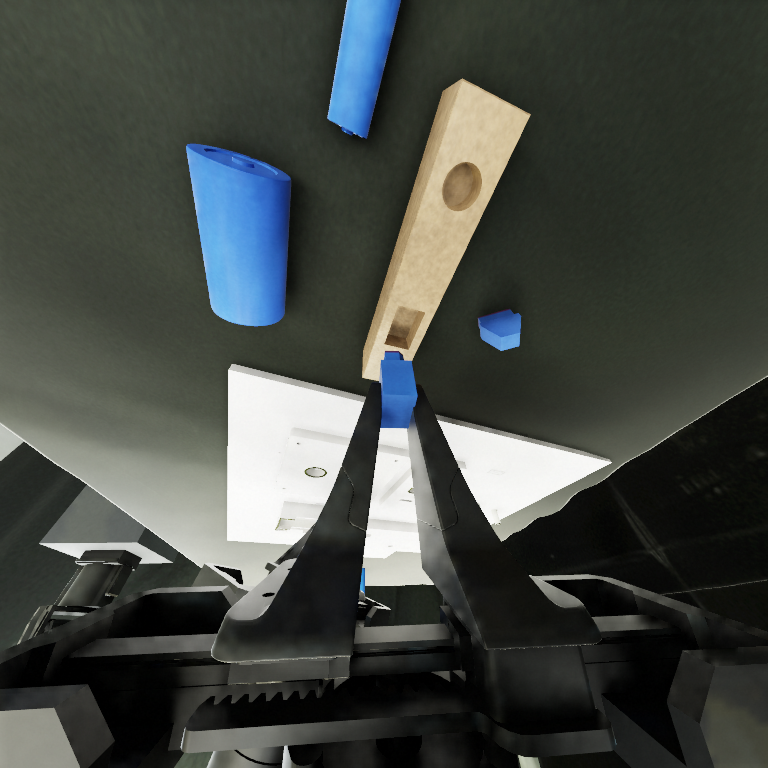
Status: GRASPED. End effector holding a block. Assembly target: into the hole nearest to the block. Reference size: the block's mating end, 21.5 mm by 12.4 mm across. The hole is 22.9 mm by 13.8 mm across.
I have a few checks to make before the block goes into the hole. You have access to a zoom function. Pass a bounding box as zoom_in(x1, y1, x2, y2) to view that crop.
zoom_in(300, 270, 470, 440)
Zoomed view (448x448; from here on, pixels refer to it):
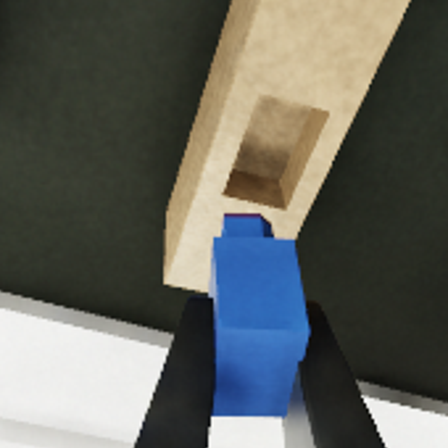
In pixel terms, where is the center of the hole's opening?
(273, 155)
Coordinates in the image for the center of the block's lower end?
(242, 251)
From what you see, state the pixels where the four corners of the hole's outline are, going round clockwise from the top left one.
(259, 92), (330, 112), (286, 210), (221, 195)
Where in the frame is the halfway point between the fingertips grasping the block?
(241, 309)
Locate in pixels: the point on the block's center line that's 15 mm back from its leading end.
(249, 316)
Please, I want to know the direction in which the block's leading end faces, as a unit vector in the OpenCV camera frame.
[-0.04, -0.73, 0.68]
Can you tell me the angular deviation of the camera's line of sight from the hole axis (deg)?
32
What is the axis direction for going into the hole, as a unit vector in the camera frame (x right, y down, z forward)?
[-0.04, -0.69, 0.72]
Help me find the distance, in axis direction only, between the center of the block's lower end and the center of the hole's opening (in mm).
22.0
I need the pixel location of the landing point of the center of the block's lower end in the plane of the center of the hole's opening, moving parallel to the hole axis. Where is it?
(235, 179)
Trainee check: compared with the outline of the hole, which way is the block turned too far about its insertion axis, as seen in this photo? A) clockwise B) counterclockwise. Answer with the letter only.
B
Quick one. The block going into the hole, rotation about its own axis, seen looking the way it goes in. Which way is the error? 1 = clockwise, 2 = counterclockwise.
2
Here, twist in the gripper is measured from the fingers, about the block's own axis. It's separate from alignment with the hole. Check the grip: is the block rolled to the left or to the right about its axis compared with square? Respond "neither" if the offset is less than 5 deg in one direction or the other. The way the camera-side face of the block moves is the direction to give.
neither
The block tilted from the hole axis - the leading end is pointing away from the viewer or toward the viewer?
Toward
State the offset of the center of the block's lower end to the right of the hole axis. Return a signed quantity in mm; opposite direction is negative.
-8.0
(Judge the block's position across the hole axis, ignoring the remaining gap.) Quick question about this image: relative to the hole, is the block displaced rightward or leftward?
It's displaced leftward.
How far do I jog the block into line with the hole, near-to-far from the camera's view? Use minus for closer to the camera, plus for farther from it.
-3.9 mm
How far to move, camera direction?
3.9 mm toward the camera.
